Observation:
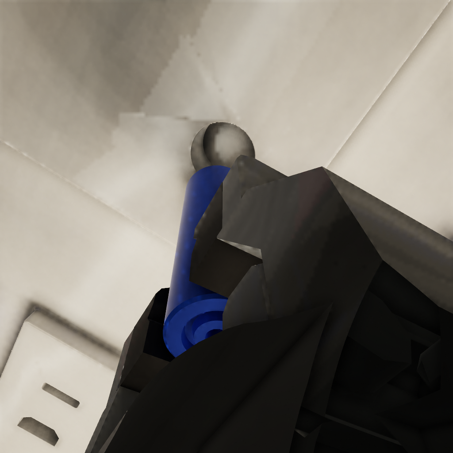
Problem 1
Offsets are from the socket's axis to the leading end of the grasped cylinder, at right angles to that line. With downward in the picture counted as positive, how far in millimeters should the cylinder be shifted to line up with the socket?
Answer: -8.9 mm
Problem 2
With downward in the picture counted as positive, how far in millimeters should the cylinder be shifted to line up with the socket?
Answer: -8.9 mm
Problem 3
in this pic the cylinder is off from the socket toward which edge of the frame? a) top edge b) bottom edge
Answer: b
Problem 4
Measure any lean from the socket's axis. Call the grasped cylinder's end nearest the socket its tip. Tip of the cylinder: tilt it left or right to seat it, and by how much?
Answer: Right by 11°
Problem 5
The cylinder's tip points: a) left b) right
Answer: a
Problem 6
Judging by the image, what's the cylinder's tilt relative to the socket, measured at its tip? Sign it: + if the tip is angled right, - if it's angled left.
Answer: -11°
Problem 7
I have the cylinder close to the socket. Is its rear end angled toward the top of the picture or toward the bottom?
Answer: Bottom
